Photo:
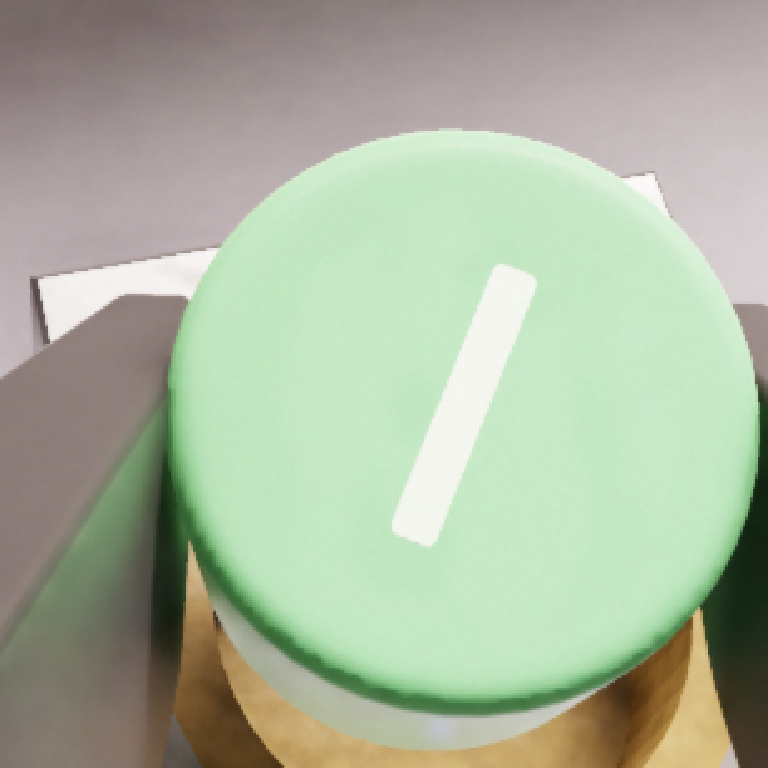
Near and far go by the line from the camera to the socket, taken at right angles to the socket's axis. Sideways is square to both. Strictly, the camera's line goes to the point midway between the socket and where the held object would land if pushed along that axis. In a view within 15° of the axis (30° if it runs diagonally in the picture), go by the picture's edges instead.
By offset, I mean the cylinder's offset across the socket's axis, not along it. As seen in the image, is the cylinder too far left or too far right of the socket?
Too far left

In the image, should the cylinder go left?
No

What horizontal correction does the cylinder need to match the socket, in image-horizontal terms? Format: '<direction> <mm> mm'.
right 3.9 mm

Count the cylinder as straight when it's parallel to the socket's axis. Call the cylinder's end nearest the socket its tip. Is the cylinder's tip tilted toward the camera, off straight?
No.
